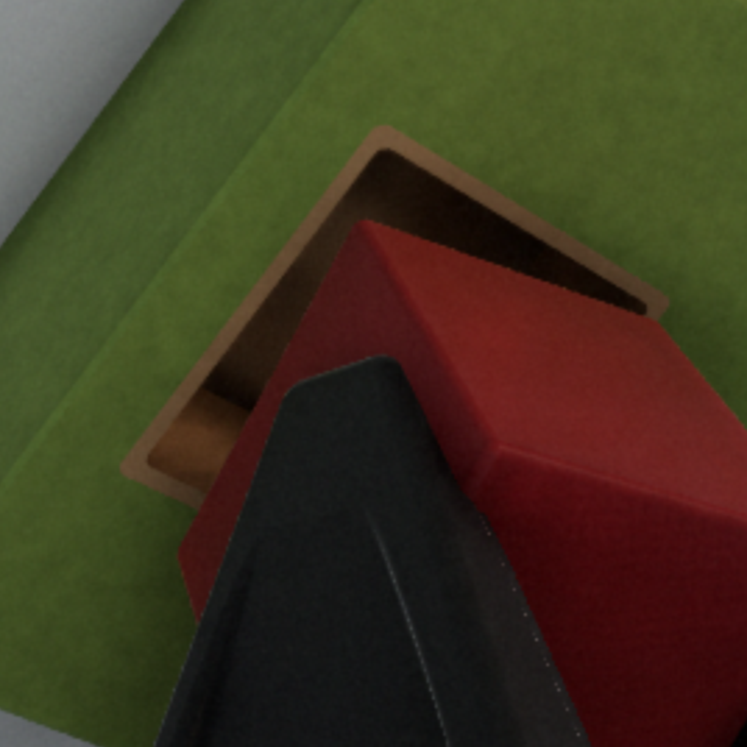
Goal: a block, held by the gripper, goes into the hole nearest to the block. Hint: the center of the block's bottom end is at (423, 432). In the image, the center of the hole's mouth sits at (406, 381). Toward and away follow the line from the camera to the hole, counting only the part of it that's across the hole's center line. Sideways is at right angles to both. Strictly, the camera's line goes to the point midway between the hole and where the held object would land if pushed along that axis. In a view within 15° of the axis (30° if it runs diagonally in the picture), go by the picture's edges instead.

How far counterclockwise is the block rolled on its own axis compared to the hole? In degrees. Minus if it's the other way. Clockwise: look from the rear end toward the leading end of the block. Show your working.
Across its leading end, its midline runs from (334, 593) to (514, 267)
Matched to the hole, that would run from (308, 584) to (539, 278)
So it's rolled about 10° counterclockwise
Answer: +10
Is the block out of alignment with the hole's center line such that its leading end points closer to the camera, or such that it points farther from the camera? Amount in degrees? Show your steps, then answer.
If it were straight, the block would be seen about 39° from end-on
It's seen about 40° from end-on
Its rear end leans 40 - 39 = 1° farther from the camera, so its leading end points closer to the camera
Answer: 1 degree closer
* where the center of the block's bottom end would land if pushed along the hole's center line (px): (399, 385)
